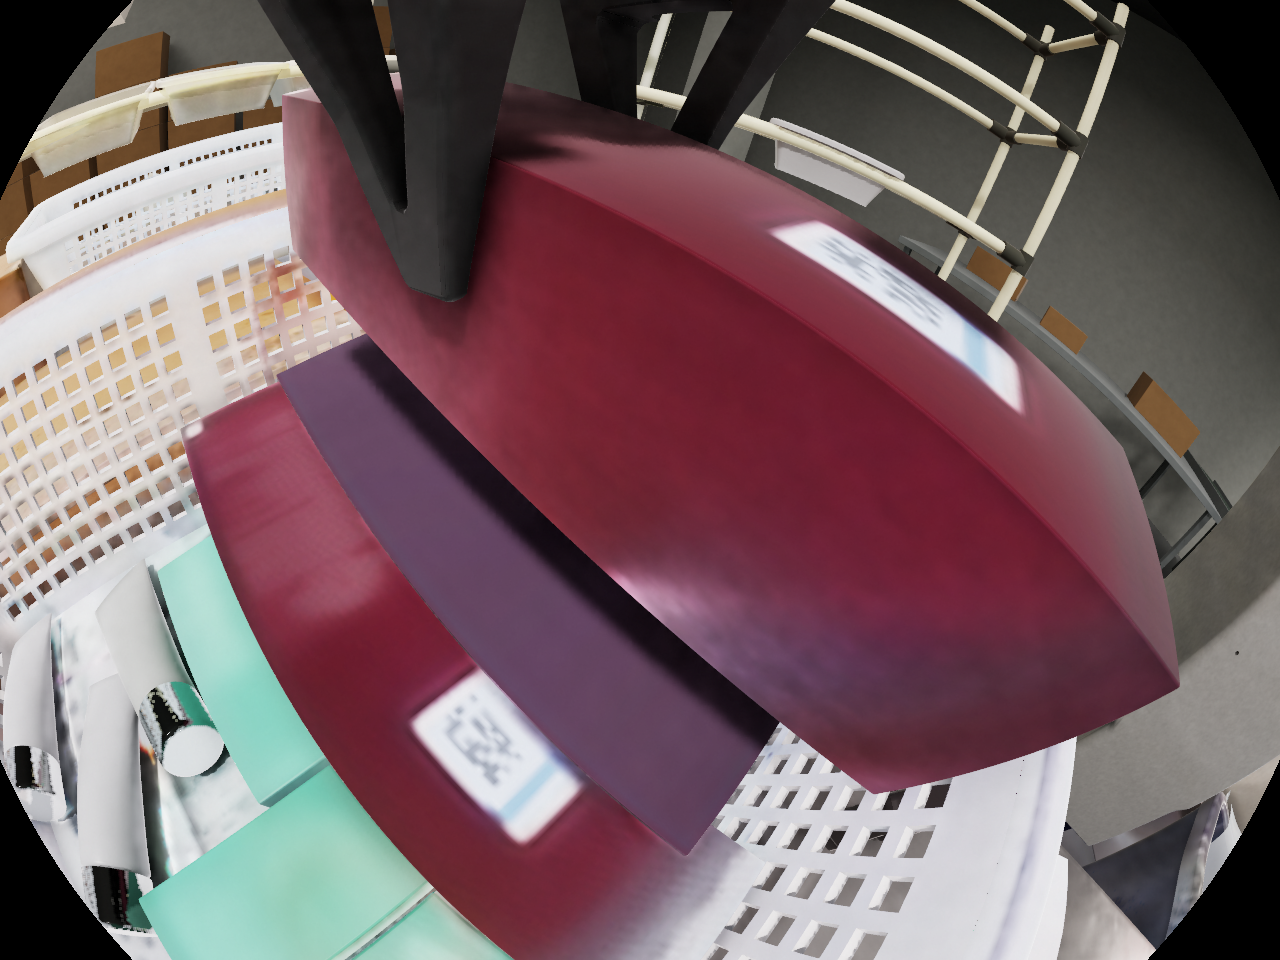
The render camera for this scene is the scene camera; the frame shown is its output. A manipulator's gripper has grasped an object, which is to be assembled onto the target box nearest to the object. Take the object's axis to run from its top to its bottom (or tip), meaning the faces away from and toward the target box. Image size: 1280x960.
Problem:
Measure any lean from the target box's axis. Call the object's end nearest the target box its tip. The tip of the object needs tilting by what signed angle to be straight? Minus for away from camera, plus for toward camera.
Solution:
+6.4°

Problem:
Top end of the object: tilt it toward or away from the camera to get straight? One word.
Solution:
away

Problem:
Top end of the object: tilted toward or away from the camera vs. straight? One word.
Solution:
toward

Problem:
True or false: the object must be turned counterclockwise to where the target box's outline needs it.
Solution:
False

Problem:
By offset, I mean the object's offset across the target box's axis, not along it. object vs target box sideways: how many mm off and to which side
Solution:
19.4 mm, right

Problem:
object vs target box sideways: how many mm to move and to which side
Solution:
19.4 mm, left

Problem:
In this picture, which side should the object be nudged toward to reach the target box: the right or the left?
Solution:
It should be nudged toward the left.
